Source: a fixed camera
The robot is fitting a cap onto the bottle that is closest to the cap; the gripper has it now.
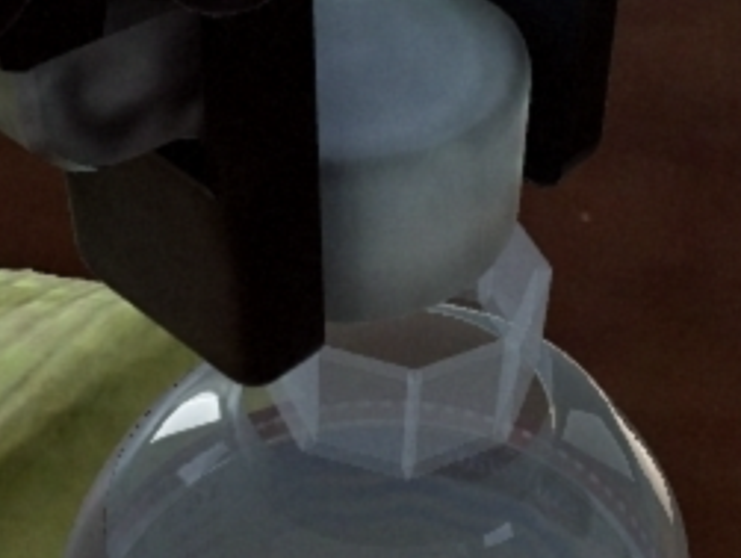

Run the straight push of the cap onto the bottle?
Not yet. Move the cap 5.6 mm to the right and 6.2 mm nearer to the camera. Then push it straight on.
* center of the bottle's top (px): [407, 272]
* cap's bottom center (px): [343, 195]
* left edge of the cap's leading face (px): [159, 187]
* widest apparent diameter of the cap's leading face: 359 px
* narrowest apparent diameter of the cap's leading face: 242 px
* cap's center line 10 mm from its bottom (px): [345, 108]
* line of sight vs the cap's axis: 46 deg
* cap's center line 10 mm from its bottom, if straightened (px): [345, 108]
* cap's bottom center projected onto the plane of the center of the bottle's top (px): [342, 218]
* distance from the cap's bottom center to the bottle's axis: 8.4 mm
